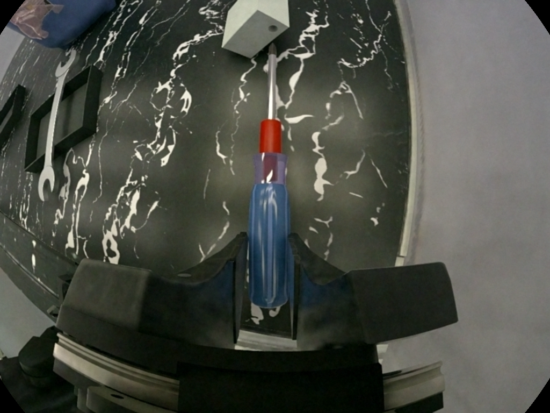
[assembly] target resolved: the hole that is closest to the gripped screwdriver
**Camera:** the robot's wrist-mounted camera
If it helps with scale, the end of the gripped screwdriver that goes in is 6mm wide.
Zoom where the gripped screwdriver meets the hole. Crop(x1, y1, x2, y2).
crop(210, 0, 310, 100)
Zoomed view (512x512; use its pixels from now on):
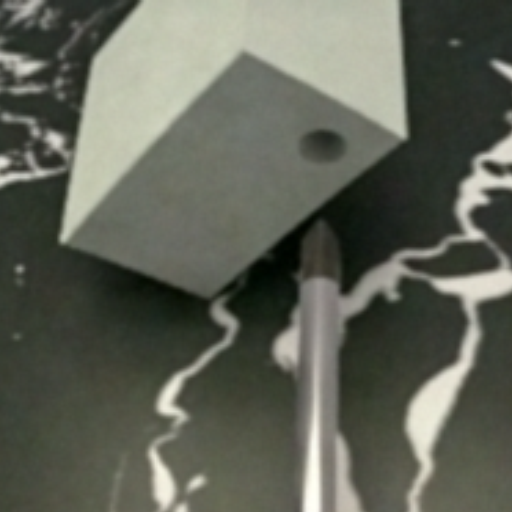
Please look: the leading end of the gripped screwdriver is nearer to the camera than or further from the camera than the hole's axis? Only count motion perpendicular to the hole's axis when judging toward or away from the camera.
Further
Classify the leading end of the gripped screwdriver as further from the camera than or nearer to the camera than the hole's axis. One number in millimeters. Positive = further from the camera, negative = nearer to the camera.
5.3
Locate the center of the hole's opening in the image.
(322, 146)
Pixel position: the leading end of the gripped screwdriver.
(321, 221)
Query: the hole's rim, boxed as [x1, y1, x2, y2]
[296, 129, 347, 163]
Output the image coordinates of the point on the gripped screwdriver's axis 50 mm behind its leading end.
(315, 460)
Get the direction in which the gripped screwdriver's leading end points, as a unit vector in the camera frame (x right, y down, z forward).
[0.01, -1.00, 0.05]
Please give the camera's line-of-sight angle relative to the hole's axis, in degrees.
42°
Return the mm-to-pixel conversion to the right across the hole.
6.1
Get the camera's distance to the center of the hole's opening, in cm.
21.0 cm
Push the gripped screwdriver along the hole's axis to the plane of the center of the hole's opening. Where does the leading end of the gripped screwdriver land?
(321, 168)
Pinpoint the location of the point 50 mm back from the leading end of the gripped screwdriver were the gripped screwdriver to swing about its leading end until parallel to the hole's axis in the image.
(320, 461)
